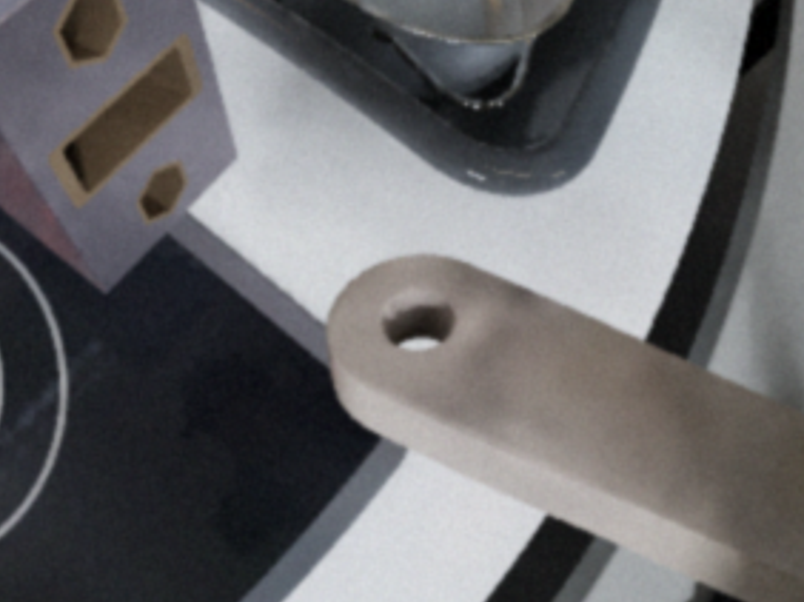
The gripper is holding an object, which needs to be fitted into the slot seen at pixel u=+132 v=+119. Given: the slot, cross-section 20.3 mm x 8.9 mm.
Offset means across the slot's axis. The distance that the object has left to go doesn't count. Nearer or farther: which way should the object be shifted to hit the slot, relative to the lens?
Nearer
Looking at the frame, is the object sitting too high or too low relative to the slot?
Too low
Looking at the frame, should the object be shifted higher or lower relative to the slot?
Higher
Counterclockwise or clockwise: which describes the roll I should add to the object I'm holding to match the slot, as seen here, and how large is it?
Counterclockwise, 9.2°.
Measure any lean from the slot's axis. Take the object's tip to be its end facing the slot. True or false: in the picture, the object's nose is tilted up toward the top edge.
False
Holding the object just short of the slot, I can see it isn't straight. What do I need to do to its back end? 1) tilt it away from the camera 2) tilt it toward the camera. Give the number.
1
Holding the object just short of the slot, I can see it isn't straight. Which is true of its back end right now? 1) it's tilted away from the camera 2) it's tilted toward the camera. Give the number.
2
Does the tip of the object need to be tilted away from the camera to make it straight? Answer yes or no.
no
